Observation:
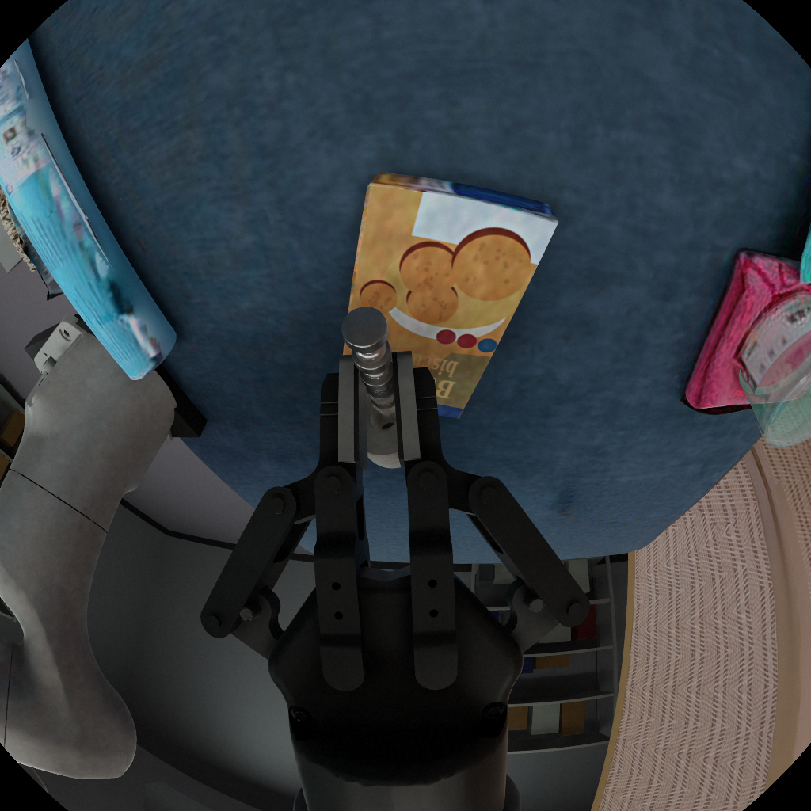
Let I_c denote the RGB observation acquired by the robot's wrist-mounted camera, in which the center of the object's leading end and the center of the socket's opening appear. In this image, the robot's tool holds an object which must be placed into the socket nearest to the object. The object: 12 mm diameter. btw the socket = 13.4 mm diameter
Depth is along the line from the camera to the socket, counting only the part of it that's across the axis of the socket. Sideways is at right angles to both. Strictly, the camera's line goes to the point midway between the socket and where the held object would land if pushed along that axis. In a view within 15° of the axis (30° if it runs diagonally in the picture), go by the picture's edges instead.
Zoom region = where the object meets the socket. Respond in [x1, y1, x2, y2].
[340, 350, 440, 450]
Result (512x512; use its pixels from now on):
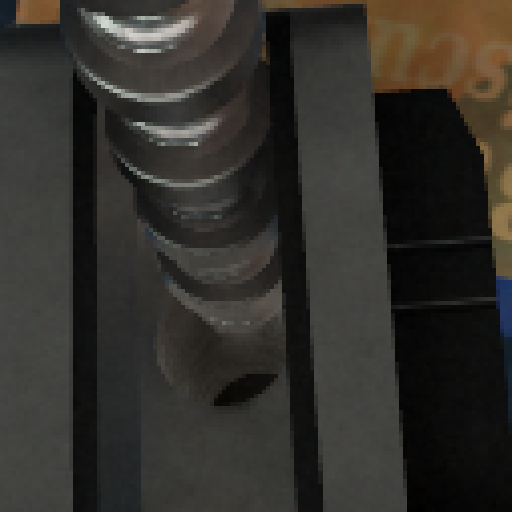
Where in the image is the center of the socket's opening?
[222, 339]
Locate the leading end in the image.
[238, 286]
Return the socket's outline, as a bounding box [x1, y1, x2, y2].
[155, 274, 290, 406]
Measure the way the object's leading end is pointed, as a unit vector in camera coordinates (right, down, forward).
[0.02, 0.25, 0.97]
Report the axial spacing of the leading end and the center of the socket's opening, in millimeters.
14.1 mm
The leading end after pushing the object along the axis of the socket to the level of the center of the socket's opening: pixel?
[255, 330]
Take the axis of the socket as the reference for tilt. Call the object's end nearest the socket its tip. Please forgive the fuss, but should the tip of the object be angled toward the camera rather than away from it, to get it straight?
Yes
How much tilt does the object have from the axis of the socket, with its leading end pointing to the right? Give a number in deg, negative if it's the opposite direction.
-1
